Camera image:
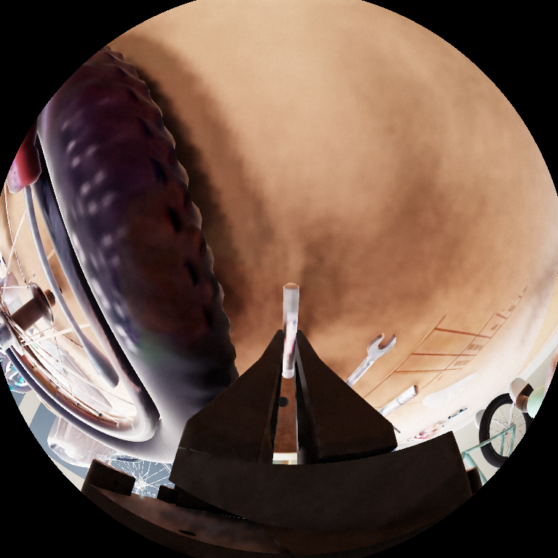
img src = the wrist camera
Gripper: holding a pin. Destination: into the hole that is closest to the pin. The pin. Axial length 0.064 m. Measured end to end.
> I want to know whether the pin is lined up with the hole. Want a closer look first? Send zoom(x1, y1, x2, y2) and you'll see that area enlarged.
zoom(240, 330, 340, 430)
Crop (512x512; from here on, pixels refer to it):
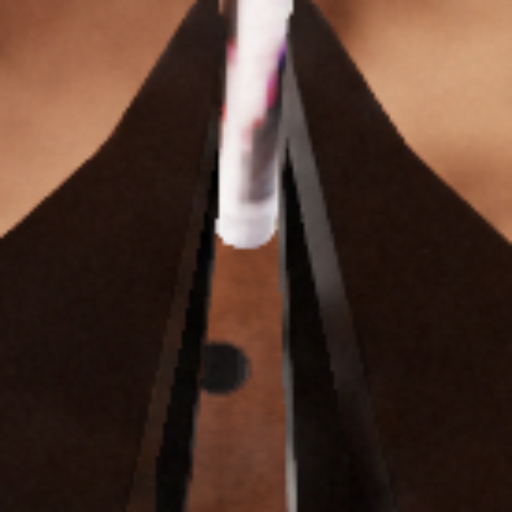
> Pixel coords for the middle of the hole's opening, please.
(218, 367)
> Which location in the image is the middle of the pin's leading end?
(245, 230)
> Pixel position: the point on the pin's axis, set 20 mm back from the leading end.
(250, 122)
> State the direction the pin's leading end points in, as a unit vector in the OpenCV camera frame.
[0.00, 0.91, 0.42]
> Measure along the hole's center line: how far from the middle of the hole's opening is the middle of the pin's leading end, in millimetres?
25.4 mm
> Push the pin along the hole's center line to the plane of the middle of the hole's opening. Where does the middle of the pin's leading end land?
(237, 315)
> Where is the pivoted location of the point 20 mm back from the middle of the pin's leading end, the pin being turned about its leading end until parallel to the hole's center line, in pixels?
(253, 140)
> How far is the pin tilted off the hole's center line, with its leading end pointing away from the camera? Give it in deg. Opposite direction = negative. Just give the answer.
-8
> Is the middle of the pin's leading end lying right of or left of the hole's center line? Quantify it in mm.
2.1 mm right
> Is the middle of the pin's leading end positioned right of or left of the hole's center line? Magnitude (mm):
2.1 mm right
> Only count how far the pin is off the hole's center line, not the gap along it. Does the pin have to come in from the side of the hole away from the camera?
Yes
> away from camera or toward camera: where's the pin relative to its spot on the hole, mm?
away from camera, 8.8 mm
